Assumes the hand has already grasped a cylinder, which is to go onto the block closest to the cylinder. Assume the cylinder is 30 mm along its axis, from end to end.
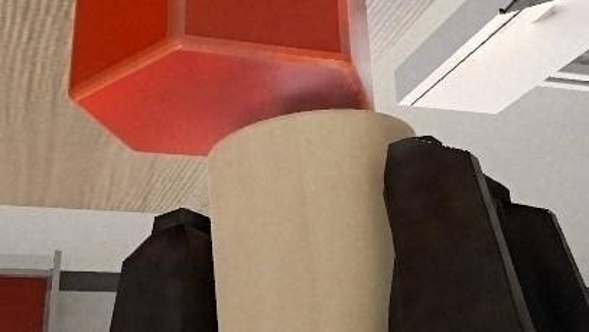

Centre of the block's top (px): (229, 114)
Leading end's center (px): (311, 149)
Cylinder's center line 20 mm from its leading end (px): (330, 299)
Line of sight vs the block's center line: 68°
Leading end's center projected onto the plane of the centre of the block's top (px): (309, 110)
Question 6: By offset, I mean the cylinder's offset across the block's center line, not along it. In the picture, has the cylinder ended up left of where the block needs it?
No
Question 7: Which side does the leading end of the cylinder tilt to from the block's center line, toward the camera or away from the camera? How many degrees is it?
Away, 1°
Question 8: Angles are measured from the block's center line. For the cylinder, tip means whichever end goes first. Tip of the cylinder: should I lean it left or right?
Right.
